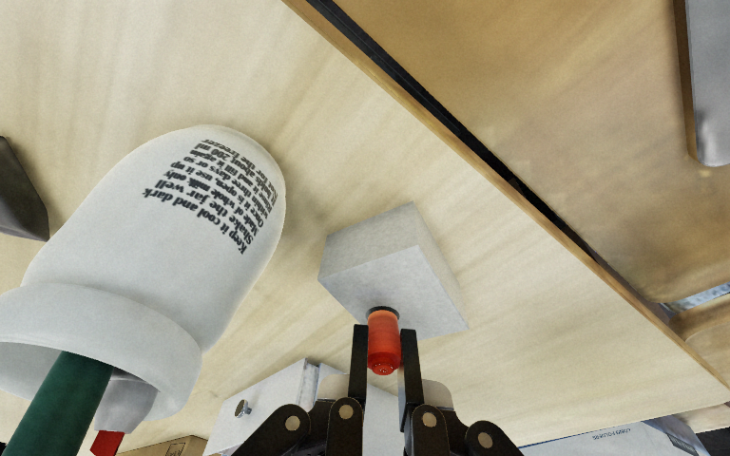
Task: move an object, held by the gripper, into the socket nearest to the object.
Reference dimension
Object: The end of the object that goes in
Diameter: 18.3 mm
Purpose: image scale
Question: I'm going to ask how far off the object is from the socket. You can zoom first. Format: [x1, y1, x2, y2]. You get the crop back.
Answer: [330, 250, 480, 400]
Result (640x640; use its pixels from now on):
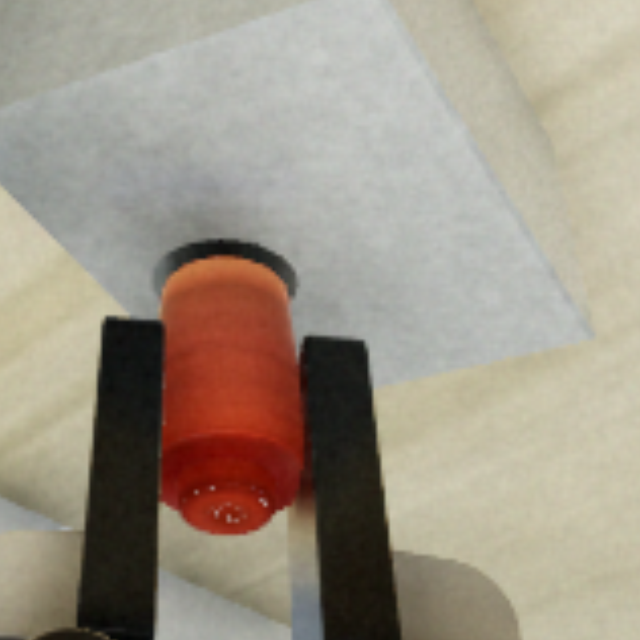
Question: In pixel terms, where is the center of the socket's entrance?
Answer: (224, 283)
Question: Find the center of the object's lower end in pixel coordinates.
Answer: (224, 295)
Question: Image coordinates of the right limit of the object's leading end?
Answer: (288, 296)
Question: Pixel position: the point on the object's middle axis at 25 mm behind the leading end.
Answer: (226, 487)
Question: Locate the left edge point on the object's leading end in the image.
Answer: (161, 294)
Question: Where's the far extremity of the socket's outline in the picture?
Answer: (223, 323)
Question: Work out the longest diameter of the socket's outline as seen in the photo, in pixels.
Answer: 147 px
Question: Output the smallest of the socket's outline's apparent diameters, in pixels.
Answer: 83 px
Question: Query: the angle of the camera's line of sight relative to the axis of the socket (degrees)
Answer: 57°
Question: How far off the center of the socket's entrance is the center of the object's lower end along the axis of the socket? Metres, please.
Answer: 0.006 m
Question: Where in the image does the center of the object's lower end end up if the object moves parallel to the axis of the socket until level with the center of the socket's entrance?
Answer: (225, 256)
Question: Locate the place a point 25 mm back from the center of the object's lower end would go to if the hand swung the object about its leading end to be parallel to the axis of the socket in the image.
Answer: (222, 494)
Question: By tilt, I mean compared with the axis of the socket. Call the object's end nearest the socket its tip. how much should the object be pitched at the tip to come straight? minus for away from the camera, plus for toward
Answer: +4°
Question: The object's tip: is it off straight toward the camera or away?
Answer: Away, by 4°.
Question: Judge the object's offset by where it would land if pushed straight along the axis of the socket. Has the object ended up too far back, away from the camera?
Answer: No
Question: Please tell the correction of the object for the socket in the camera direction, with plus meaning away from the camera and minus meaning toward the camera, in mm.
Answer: +6 mm
